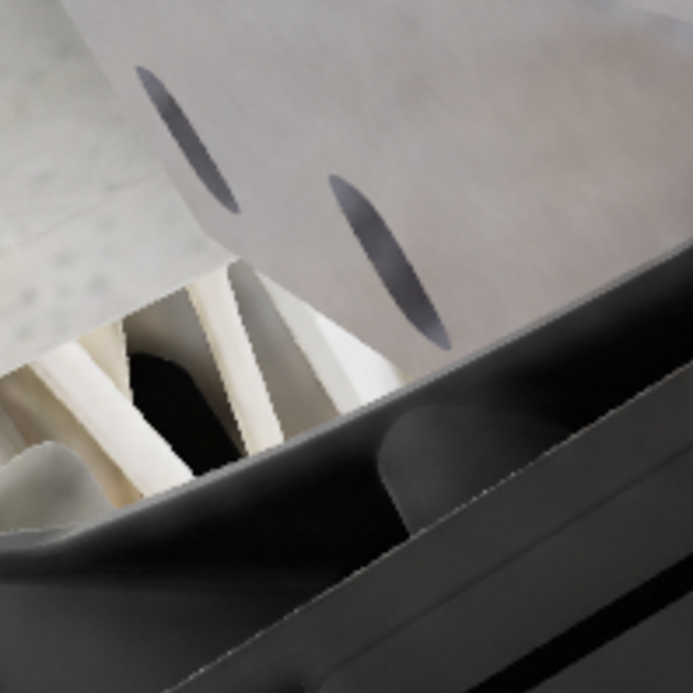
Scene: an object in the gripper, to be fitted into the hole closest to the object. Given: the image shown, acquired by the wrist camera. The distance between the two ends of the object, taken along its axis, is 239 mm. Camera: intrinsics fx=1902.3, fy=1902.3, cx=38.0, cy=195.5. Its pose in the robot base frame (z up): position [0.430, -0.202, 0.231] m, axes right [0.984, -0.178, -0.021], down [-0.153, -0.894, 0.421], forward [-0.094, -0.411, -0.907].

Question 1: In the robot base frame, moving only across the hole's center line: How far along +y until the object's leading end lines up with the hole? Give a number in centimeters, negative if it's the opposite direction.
-0.4
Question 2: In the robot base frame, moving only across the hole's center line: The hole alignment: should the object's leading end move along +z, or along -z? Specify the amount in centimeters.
0.6 cm -z
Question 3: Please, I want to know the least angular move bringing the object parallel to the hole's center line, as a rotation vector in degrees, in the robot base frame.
[1, 0, 2]
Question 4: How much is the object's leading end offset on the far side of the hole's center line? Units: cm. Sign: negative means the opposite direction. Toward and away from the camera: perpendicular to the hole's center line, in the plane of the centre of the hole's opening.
-0.7
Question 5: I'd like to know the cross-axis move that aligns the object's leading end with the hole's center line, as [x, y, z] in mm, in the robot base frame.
[-1.2, -3.7, -5.7]
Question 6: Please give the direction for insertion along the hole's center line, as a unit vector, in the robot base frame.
[0.85, 0.35, -0.40]
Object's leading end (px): x=107, y=500
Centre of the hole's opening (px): x=390, y=264
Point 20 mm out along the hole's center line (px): x=228, y=396
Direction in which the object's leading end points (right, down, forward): [0.80, -0.59, 0.15]
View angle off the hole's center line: 75°
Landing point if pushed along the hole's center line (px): x=408, y=254
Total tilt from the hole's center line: 2°
